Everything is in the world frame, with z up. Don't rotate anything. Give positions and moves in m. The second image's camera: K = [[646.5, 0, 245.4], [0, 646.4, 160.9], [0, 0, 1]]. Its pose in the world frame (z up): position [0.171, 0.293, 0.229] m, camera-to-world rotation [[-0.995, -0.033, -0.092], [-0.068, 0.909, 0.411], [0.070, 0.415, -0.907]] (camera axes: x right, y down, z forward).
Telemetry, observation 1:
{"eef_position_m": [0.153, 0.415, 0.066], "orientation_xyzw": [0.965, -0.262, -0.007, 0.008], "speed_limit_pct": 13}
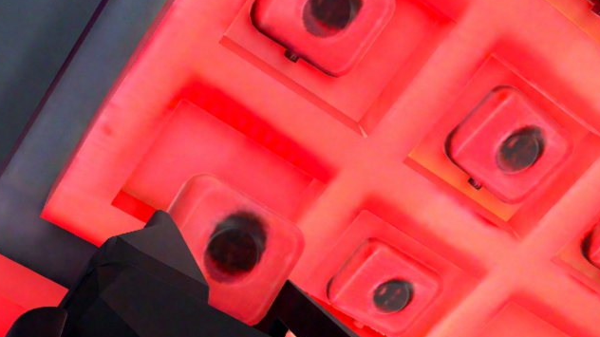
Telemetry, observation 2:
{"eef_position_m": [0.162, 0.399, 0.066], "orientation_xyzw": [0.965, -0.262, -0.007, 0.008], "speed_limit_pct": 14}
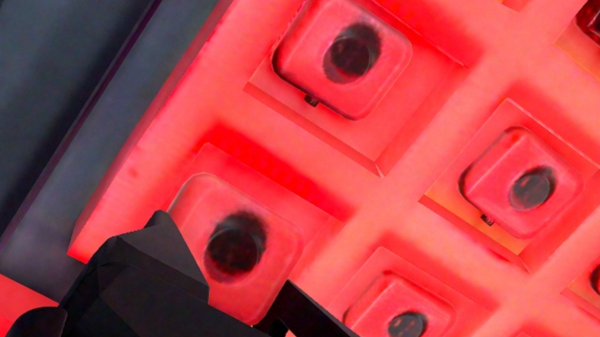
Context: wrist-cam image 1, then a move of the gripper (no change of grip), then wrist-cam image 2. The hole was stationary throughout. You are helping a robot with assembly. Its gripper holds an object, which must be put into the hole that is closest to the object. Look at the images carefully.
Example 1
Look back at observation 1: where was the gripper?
[0.153, 0.415, 0.066]
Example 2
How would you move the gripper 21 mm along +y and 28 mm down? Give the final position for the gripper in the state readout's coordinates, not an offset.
[0.162, 0.420, 0.038]
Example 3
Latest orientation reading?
[0.965, -0.262, -0.007, 0.008]
